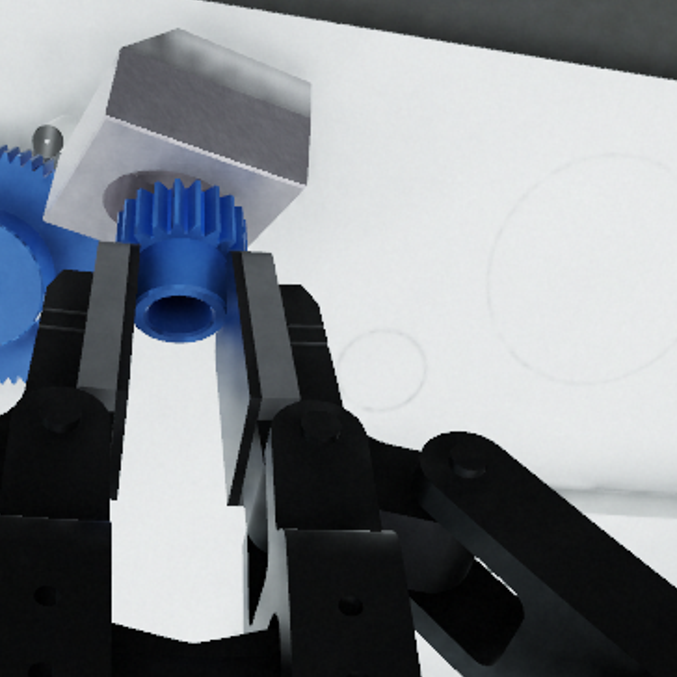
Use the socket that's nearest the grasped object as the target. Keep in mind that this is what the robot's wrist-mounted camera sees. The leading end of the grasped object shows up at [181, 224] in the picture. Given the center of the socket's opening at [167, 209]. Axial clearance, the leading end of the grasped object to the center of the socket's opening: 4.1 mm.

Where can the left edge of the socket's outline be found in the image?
[102, 198]
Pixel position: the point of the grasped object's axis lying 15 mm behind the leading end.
[180, 290]
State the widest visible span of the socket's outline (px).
131
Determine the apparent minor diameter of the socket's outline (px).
71
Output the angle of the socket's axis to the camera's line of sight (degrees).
57
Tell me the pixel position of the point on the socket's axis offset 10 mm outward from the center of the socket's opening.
[159, 256]
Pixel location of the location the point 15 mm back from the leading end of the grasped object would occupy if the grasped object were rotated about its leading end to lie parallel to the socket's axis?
[169, 298]
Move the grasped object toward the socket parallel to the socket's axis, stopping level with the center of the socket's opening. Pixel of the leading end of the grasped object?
[184, 204]
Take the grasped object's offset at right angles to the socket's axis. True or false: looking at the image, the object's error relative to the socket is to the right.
True
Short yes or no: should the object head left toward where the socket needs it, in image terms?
Yes
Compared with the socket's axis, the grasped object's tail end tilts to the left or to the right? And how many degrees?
6° right
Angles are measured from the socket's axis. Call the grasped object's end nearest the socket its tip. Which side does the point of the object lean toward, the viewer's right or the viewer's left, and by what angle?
The viewer's left, 6°
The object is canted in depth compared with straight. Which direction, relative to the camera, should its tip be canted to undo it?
Toward the camera
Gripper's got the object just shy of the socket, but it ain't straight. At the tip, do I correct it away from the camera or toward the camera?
Toward
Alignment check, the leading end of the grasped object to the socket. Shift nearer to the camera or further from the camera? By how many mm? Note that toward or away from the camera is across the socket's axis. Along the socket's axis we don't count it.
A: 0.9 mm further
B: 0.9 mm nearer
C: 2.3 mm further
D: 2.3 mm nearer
C
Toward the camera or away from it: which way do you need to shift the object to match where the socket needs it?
Away
